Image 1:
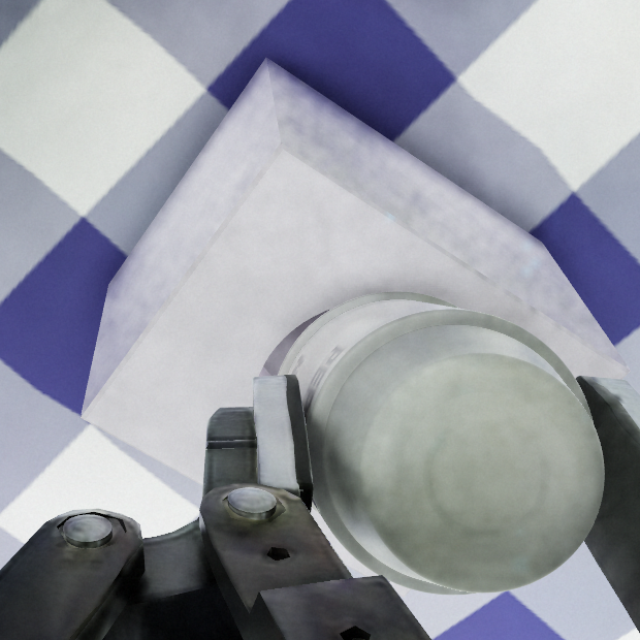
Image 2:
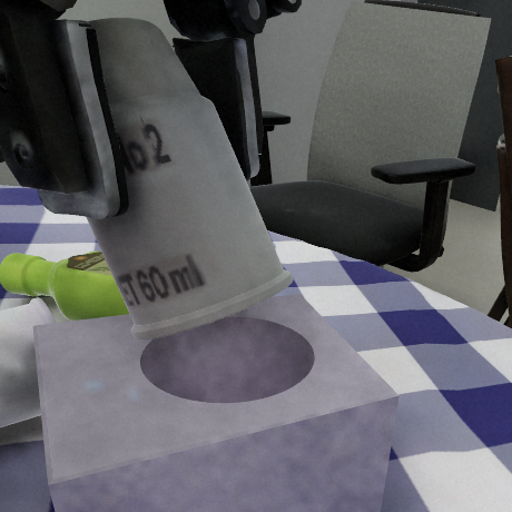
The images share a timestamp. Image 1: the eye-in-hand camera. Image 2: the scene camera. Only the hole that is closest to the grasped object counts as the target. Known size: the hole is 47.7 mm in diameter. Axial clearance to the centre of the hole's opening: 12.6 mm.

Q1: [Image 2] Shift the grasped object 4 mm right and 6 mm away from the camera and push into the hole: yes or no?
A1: No. That move goes the wrong way. Tilt the grasped object's rear end 20.5° right and 17.5° toward the camera, pivoting on its leading end. Move the grasped object 4 mm right and 6 mm toward the camera. Then guide it straight in.
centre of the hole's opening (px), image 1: (373, 407)
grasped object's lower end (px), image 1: (394, 415)
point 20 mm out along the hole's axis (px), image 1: (387, 466)
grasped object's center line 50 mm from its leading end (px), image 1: (450, 452)
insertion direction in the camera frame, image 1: [0.04, -0.45, 0.89]
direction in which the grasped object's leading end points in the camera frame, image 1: [0.06, 0.00, 1.00]
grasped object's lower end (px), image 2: (216, 306)
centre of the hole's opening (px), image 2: (231, 354)
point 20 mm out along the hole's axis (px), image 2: (229, 291)
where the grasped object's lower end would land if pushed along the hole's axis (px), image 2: (218, 345)
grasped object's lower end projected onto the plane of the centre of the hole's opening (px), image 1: (385, 380)

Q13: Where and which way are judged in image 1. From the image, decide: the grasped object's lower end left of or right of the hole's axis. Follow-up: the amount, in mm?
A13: right, 4 mm

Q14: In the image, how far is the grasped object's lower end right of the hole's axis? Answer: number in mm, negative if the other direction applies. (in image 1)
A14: 4
